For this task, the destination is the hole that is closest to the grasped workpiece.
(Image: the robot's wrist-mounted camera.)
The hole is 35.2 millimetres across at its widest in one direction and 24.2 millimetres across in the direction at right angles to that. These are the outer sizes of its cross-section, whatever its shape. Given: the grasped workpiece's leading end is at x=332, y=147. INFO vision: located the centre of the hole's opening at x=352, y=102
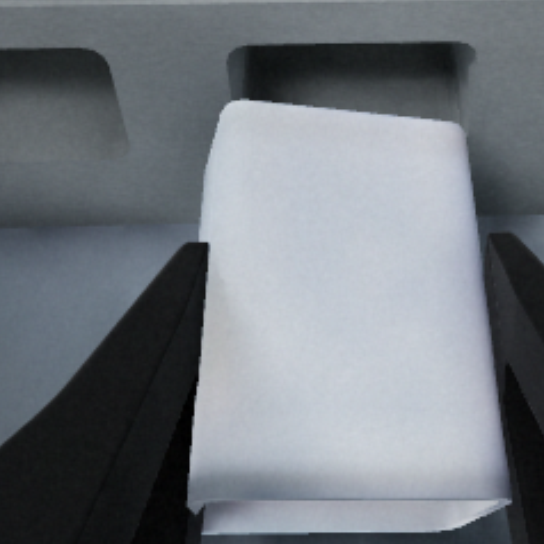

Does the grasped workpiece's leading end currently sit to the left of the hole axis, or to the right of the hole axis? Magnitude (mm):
3.0 mm left
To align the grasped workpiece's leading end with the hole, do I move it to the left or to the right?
right
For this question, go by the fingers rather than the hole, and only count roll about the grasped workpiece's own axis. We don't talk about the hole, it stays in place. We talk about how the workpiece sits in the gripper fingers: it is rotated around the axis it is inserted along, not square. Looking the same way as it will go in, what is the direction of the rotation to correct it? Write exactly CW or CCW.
CCW
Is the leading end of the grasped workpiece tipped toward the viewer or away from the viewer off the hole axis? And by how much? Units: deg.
11° toward
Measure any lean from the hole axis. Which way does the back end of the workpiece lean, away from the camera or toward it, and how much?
Away from the camera, 11 degrees.
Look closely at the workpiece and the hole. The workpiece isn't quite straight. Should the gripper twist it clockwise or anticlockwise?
anticlockwise
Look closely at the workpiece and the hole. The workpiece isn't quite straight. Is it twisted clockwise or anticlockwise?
clockwise
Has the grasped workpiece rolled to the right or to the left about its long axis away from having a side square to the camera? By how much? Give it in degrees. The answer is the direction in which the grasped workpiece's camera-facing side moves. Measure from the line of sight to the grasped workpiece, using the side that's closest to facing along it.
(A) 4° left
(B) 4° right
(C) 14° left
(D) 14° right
D
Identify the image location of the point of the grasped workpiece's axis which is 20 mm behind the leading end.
x=334, y=287
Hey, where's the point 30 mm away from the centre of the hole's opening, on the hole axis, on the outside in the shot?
x=357, y=285
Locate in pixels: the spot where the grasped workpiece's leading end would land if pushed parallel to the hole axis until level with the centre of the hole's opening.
x=332, y=104
